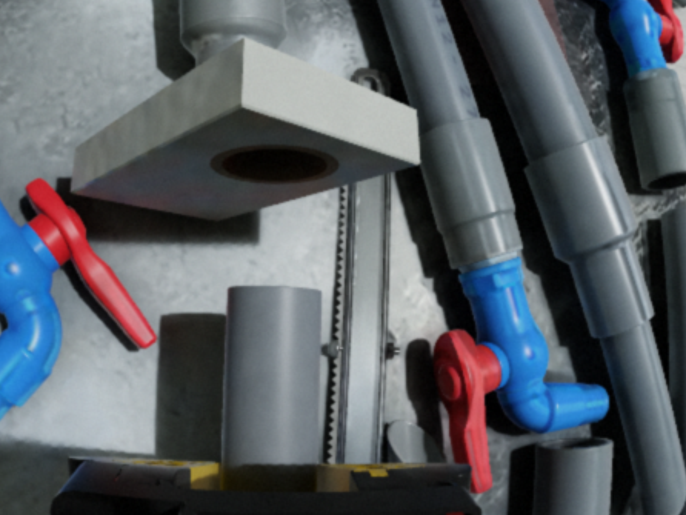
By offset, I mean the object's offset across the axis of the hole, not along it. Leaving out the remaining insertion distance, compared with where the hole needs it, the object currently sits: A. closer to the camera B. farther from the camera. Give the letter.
B
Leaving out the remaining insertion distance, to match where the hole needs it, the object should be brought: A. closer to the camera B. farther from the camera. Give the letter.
A
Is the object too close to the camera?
No.
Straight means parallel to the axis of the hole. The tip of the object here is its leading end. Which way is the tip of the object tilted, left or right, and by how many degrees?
Right, 1.6 degrees
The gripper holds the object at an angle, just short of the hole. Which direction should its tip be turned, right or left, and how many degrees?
Left, 1.6 degrees
